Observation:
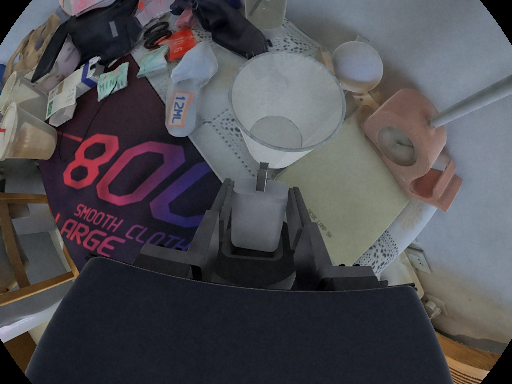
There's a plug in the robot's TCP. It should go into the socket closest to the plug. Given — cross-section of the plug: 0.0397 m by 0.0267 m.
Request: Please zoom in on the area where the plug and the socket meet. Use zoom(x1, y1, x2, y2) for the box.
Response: zoom(180, 120, 340, 280)
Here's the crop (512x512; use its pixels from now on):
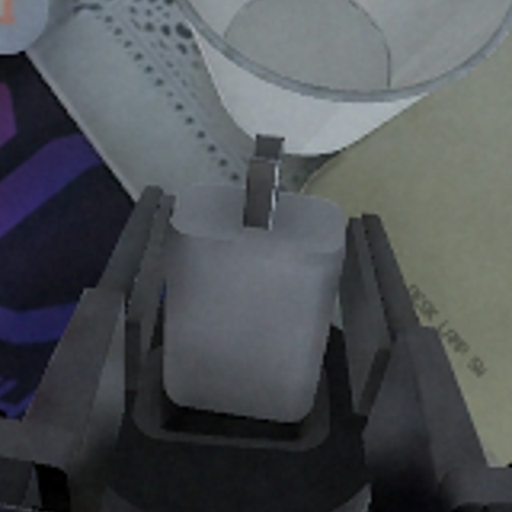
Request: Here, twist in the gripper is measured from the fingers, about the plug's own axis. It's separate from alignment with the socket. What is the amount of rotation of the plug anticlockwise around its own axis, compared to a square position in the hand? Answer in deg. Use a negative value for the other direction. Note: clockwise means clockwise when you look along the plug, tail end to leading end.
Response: -5.7
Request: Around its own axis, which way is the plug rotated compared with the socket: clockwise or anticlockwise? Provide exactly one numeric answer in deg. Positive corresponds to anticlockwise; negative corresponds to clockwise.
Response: -5.1
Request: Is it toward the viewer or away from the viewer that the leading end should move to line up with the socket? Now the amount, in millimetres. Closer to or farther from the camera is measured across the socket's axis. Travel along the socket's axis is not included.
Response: 1.8 mm toward
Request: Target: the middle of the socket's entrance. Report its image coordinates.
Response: (233, 393)
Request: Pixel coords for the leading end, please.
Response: (240, 383)
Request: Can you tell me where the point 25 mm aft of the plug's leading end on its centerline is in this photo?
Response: (249, 313)
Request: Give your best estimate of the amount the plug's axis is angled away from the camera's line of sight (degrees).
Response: 45.1
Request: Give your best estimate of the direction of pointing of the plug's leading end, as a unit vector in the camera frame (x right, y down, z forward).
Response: [-0.08, 0.85, 0.52]
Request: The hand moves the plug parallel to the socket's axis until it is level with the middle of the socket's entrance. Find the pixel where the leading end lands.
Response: (240, 389)
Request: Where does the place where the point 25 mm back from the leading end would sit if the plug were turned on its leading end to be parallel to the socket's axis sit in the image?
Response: (247, 313)
